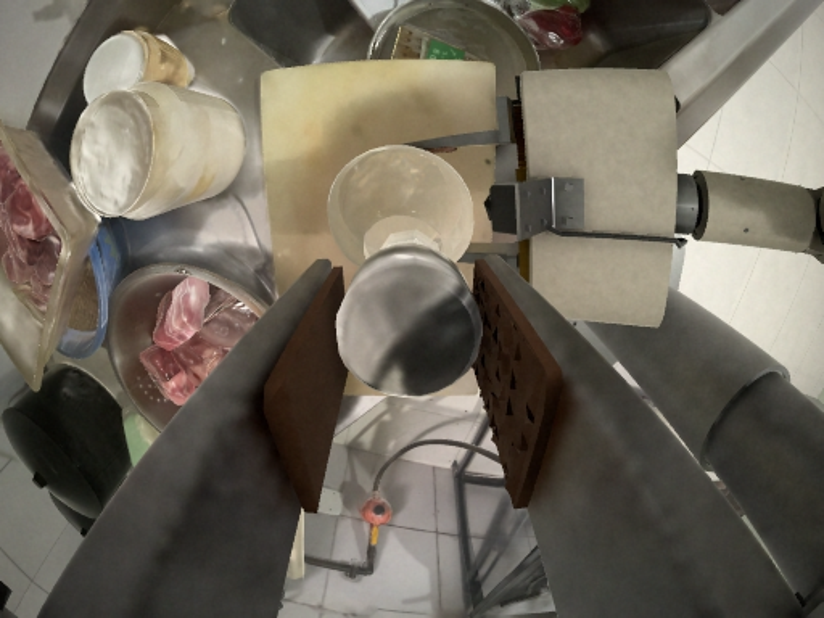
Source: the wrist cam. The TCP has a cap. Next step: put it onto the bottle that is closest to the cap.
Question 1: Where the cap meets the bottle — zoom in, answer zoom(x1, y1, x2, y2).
zoom(300, 170, 540, 410)
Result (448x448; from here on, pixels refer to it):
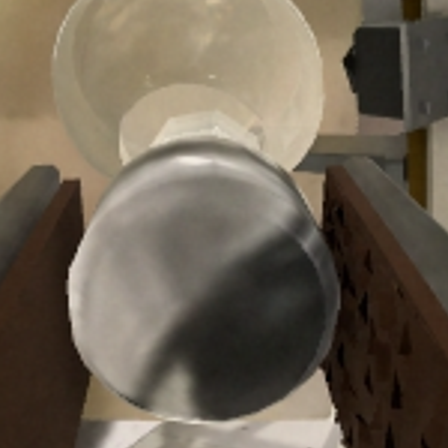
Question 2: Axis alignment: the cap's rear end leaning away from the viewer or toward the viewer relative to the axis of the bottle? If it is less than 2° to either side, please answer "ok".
ok
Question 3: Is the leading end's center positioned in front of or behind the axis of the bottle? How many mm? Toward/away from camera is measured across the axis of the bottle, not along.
3.4 mm in front
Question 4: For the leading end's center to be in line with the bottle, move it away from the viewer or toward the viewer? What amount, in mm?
3.4 mm away
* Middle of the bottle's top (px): (202, 195)
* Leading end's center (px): (202, 247)
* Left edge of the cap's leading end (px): (89, 244)
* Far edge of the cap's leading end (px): (199, 346)
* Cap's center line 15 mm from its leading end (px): (203, 299)
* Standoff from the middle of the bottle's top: 32.7 mm
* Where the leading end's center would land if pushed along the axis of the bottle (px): (205, 176)
